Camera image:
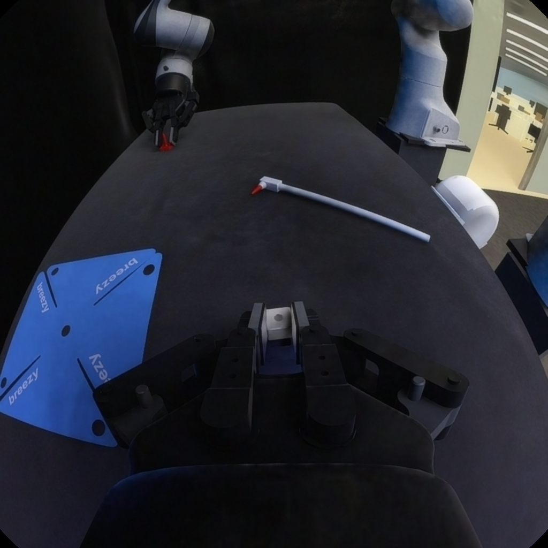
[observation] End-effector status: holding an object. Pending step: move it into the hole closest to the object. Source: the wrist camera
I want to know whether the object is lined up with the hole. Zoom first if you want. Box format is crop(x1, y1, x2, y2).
crop(220, 270, 320, 370)
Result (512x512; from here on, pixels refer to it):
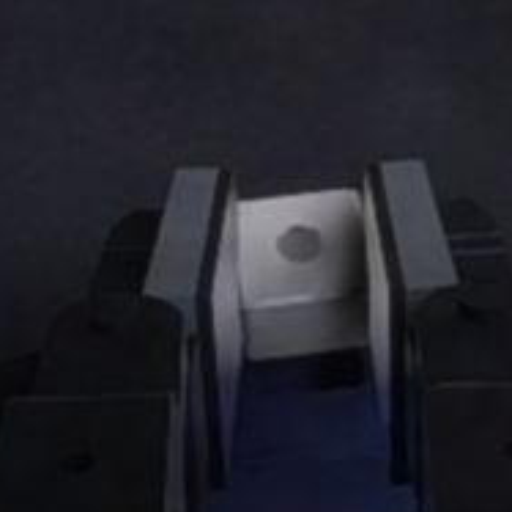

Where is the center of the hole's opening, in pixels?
[294, 329]

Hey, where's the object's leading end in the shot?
[304, 302]

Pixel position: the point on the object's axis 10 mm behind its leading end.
[300, 253]

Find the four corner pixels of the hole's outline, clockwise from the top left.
[225, 274], [357, 267], [366, 387], [227, 394]

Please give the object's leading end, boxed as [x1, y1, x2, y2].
[233, 243, 378, 363]

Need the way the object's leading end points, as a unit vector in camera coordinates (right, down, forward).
[0.06, 0.75, 0.66]

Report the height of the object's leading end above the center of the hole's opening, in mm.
2.4 mm

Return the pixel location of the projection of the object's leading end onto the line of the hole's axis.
[293, 321]

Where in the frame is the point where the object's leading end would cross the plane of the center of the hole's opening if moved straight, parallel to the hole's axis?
[304, 310]

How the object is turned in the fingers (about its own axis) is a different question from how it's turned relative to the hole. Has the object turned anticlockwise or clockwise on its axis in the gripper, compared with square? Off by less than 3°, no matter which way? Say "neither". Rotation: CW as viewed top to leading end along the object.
Anticlockwise

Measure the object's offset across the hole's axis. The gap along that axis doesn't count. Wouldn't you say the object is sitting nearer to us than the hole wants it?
No

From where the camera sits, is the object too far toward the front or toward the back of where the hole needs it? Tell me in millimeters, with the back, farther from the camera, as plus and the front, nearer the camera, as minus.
+2.7 mm

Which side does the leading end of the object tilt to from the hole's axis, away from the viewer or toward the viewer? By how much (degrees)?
Toward, 8.0°

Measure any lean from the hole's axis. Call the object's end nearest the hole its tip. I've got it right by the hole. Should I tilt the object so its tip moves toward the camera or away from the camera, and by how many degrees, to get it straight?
Tip away from the camera, 8.0°

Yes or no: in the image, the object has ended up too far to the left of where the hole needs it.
No

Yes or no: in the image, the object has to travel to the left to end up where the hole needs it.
Yes

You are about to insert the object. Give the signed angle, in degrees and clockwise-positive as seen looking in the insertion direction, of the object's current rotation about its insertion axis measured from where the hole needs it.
-4.9°

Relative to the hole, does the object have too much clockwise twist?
No.

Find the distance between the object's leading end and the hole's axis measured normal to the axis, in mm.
3.1 mm
